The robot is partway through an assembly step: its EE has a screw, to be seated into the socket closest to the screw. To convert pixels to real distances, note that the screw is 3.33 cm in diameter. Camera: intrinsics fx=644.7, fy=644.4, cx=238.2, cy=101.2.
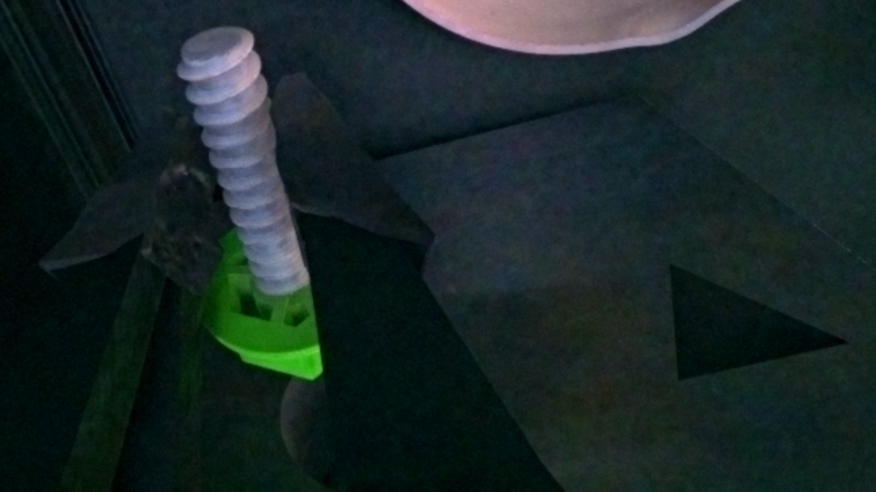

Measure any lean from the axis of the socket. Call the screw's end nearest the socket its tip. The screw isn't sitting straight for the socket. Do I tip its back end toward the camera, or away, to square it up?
Away

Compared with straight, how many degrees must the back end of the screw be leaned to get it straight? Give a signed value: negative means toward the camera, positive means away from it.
+5°

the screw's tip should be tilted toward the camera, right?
yes

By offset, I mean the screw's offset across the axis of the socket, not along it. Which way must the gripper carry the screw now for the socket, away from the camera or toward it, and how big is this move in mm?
Toward the camera, 2.2 mm.

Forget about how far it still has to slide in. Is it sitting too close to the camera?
No

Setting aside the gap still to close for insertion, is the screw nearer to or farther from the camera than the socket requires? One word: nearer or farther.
farther

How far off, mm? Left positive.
7.0 mm

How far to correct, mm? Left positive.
-7.0 mm

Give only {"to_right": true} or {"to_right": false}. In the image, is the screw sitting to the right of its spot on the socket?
{"to_right": false}
